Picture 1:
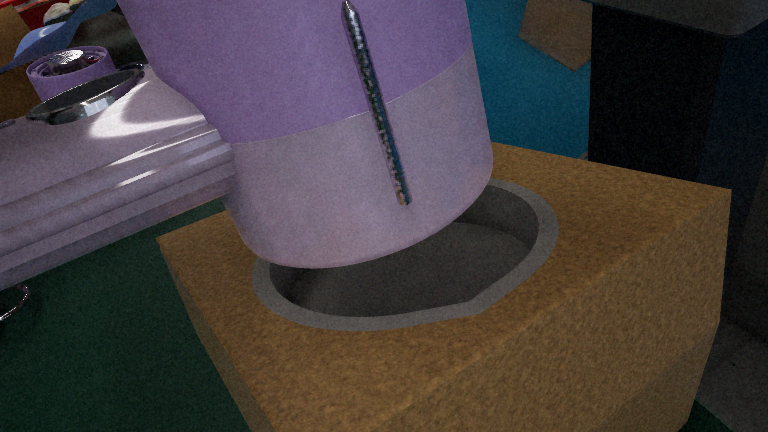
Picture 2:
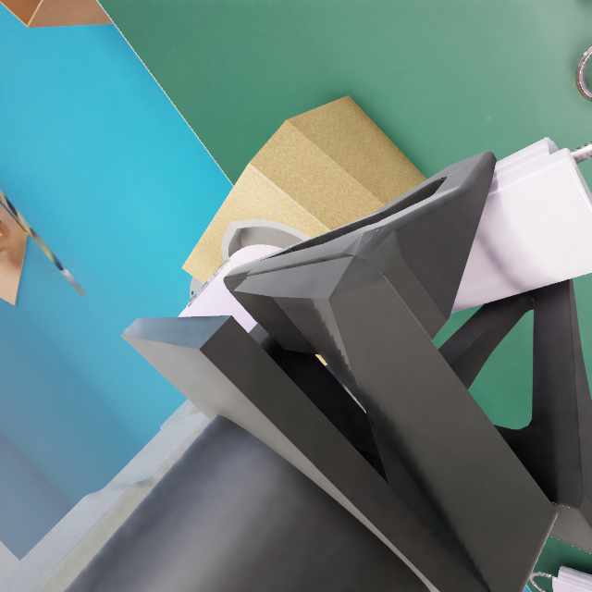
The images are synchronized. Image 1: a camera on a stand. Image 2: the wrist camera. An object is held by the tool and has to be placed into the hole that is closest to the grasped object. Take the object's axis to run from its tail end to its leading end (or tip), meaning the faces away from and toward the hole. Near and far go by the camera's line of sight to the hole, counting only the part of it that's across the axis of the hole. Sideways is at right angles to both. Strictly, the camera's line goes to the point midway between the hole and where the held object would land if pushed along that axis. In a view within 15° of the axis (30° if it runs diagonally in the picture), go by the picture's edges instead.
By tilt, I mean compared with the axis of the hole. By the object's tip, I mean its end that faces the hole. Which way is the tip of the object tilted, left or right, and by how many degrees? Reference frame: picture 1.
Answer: Right, 5 degrees

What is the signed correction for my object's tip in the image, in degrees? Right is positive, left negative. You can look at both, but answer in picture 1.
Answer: -5°

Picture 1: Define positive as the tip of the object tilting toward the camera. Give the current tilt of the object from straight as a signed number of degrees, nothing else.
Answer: -7

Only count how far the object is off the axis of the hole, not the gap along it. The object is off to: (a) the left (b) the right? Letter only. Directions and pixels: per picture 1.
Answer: a

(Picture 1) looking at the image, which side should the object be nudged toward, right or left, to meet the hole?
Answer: right

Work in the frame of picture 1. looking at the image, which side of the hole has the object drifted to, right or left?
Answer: left
